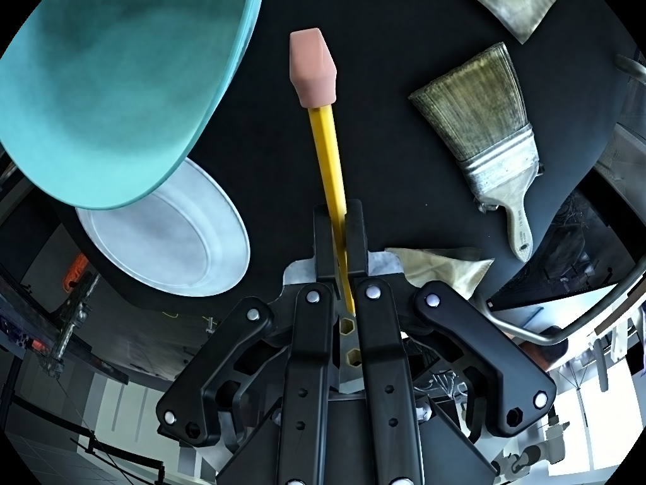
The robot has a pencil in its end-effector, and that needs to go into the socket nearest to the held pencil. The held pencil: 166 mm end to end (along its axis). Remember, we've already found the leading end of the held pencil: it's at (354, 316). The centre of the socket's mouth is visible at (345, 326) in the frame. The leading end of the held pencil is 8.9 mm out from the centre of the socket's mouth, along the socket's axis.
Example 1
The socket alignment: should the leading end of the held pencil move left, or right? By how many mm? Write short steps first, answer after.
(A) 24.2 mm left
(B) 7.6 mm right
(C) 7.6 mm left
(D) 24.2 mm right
Leading end at (354, 316), socket at (345, 326)
Gap along the axis ≈ 8.9 mm
Pushed straight in, it lands at (355, 322)
Its miss has a component of 10.4 px right
Scale that way ≈ 1.37 px/mm
Offset = 10.4 / 1.37 = 7.6 mm
Answer: C

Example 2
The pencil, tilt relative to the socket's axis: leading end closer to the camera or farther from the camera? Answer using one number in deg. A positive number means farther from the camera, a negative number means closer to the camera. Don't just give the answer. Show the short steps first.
Leading end at (354, 316)
50 mm back along its center line: (348, 277)
If it were straight, that would be at (346, 274)
The difference has a component of 3.5 px closer to the camera
At about 1.46 px/mm, that's 3.5 / 1.46 = 2.4 mm
Its back end leans asin(2.4 / 50) = 3° that way, so its leading end points farther from the camera
Answer: +3

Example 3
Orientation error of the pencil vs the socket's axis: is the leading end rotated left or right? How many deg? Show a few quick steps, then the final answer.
Leading end at (354, 316)
50 mm back along its center line: (348, 277)
If it were straight, that would be at (346, 274)
The difference has a component of 1.5 px right
At about 1.83 px/mm, that's 1.5 / 1.83 = 0.8 mm
Its back end leans asin(0.8 / 50) = 1° that way, so its leading end points left
Answer: left, 1°
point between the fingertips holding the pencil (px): (340, 216)
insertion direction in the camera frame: [0.18, 0.69, 0.70]
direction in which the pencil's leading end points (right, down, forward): [0.16, 0.66, 0.73]
